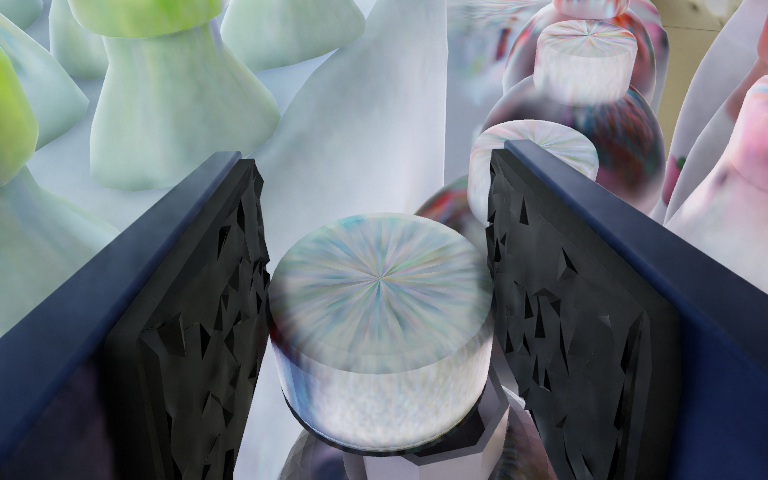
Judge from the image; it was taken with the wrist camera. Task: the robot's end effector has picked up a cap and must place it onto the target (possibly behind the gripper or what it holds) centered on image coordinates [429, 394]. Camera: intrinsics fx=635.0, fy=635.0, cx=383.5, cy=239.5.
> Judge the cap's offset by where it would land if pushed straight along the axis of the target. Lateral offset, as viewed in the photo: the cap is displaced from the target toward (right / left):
Left

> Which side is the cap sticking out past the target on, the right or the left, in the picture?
left

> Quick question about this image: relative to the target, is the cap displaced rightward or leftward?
It's displaced leftward.

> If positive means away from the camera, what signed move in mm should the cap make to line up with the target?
+2.3 mm

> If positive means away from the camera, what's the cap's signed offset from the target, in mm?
-2.3 mm

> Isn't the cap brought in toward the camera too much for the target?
Yes
